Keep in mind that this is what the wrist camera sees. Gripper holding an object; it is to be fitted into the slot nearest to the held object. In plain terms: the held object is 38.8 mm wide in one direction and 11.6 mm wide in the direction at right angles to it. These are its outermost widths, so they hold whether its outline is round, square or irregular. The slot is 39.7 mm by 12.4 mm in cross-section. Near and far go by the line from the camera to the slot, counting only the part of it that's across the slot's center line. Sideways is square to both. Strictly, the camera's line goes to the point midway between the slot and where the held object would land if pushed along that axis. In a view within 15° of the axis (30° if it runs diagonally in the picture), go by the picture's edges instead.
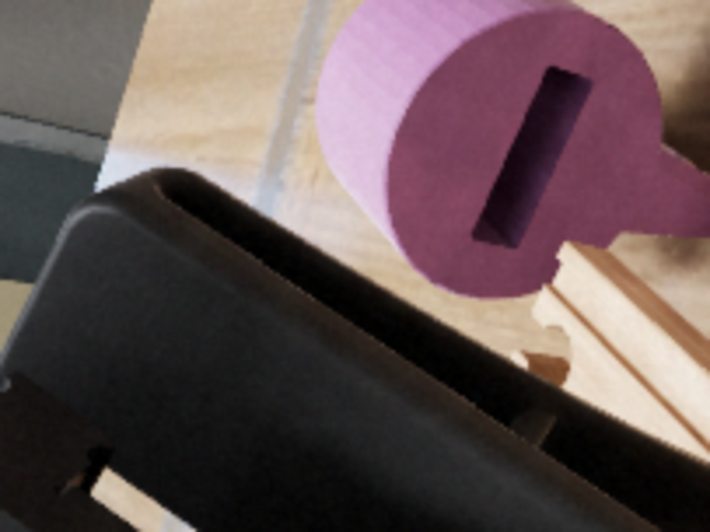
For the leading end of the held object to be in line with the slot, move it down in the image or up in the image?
up
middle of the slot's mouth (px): (532, 158)
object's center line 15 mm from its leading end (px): (582, 373)
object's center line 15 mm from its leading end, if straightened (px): (582, 372)
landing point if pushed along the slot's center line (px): (490, 274)
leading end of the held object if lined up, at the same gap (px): (591, 207)
